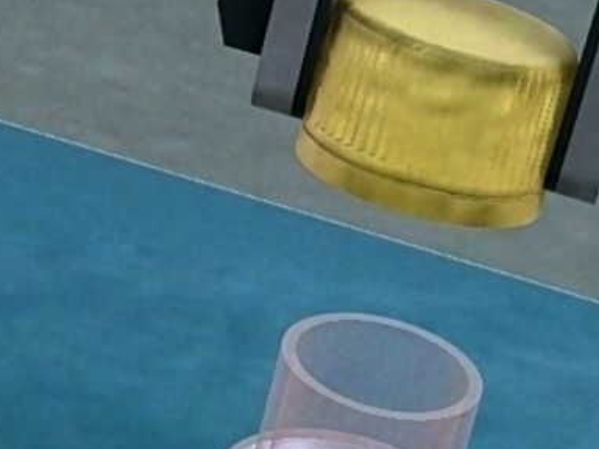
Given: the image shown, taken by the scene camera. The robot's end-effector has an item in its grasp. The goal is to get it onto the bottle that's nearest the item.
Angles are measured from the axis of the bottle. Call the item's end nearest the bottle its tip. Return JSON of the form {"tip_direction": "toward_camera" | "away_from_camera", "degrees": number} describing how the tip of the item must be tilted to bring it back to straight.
{"tip_direction": "away_from_camera", "degrees": 8}

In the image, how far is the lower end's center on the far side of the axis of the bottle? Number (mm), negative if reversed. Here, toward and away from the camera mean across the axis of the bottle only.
2.0

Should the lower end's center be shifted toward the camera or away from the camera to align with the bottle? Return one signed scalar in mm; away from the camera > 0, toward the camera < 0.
-2.0

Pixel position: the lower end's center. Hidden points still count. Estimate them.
(418, 177)

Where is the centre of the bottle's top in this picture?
(382, 364)

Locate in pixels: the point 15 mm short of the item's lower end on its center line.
(450, 62)

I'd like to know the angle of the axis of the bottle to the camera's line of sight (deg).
62

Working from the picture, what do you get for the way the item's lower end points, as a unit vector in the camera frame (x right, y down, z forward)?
[-0.24, 0.92, 0.31]

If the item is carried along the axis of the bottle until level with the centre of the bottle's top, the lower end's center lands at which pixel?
(370, 353)

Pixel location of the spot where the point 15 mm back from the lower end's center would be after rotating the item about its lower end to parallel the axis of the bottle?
(448, 68)

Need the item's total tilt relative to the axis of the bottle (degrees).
8
